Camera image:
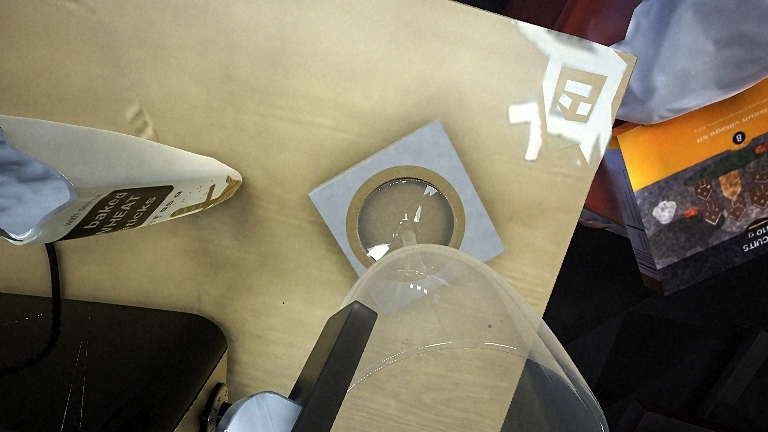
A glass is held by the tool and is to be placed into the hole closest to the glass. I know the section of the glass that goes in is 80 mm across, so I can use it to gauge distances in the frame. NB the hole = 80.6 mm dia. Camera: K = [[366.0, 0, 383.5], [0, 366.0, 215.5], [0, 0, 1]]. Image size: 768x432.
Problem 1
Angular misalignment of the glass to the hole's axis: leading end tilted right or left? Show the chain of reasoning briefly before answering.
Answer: Leading end at (406, 228)
50 mm back along its center line: (411, 251)
If it were straight, that would be at (414, 247)
The difference has a component of 3.1 px left
At about 1.5 px/mm, that's 3.1 / 1.5 = 2.1 mm
Its back end leans asin(2.1 / 50) = 2° that way, so its leading end points right
Answer: Right

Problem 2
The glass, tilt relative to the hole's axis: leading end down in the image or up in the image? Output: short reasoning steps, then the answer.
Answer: Leading end at (406, 228)
50 mm back along its center line: (411, 251)
If it were straight, that would be at (414, 247)
The difference has a component of 4.2 px down in the image
At about 1.45 px/mm, that's 4.2 / 1.45 = 2.9 mm
Its back end leans asin(2.9 / 50) = 3° that way, so its leading end points up in the image
Answer: Up

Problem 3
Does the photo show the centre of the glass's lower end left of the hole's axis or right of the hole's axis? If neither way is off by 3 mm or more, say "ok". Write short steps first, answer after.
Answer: Leading end at (406, 228), hole at (406, 225)
Gap along the axis ≈ 14.6 mm
Pushed straight in, it lands at (405, 224)
Its miss has a component of 1.1 px left
Scale that way ≈ 1.2 px/mm
Offset = 1.1 / 1.2 = 0.9 mm
Answer: ok
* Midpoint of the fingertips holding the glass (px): (478, 359)
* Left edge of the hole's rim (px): (357, 226)
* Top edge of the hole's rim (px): (406, 177)
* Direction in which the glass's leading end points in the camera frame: [0.00, -0.27, 0.96]
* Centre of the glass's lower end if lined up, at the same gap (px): (407, 229)
